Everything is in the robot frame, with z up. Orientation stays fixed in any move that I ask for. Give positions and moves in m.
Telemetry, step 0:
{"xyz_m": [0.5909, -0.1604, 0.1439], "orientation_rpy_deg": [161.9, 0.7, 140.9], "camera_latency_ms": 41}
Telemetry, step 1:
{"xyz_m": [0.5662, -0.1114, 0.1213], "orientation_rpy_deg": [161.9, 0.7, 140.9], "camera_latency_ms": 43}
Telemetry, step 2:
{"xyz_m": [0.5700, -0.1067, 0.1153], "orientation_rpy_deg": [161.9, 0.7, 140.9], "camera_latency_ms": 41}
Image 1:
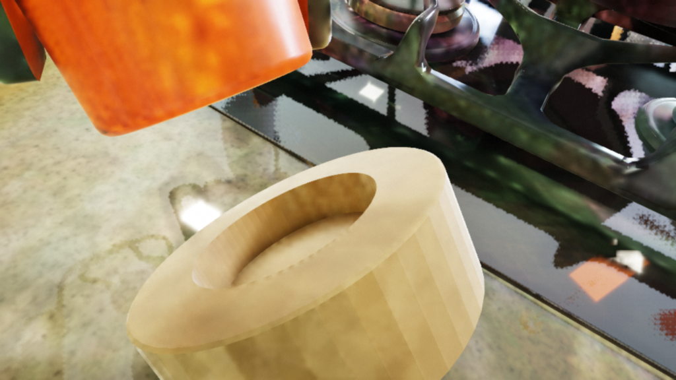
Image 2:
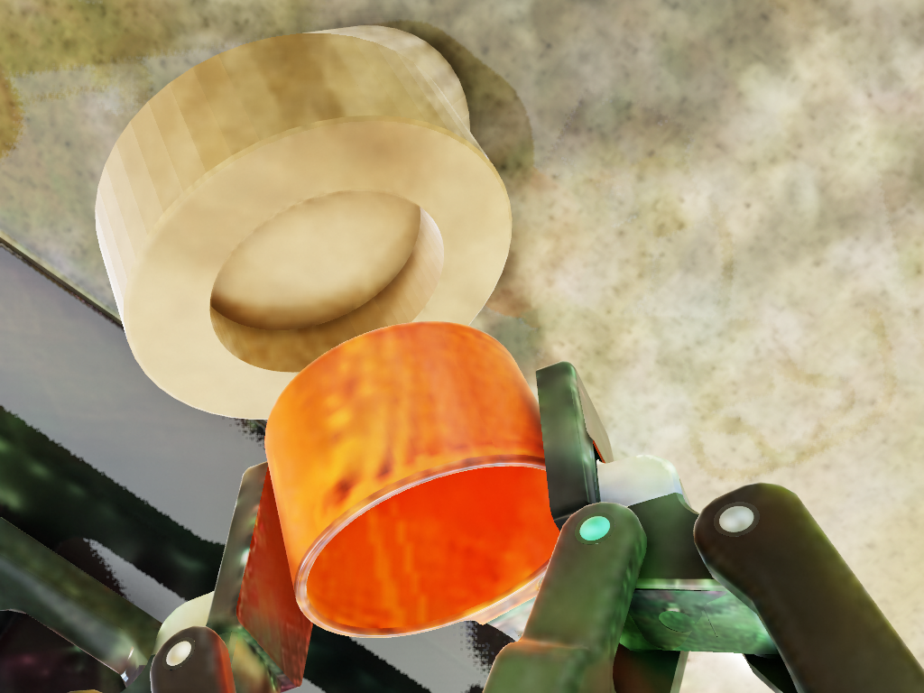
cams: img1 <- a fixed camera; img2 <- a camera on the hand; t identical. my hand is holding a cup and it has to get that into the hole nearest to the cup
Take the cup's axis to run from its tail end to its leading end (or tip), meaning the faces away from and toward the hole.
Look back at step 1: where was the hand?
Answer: [0.5662, -0.1114, 0.1213]
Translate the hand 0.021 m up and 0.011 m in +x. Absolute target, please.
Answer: [0.5810, -0.1067, 0.1363]
